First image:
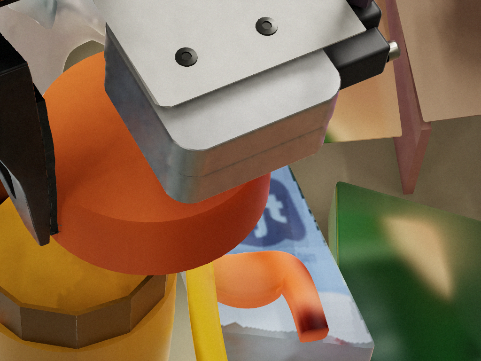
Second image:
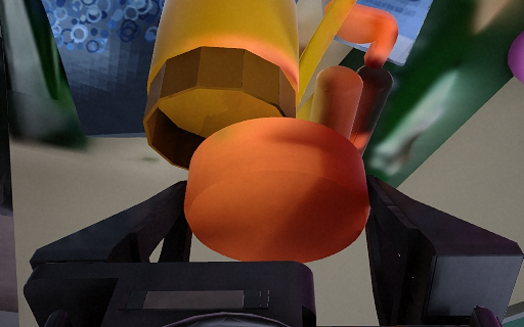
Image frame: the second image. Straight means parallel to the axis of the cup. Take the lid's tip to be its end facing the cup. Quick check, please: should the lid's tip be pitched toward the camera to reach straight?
Yes

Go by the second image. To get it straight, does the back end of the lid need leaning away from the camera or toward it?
Away from the camera

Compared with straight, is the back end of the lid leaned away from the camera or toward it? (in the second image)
Toward the camera

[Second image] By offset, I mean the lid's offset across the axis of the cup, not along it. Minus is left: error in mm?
24.1 mm

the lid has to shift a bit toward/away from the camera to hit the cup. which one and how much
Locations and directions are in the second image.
toward, 3.1 mm

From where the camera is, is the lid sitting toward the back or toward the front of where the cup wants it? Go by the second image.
back

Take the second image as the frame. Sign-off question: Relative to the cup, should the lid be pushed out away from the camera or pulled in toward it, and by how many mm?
In toward the camera, 3.1 mm
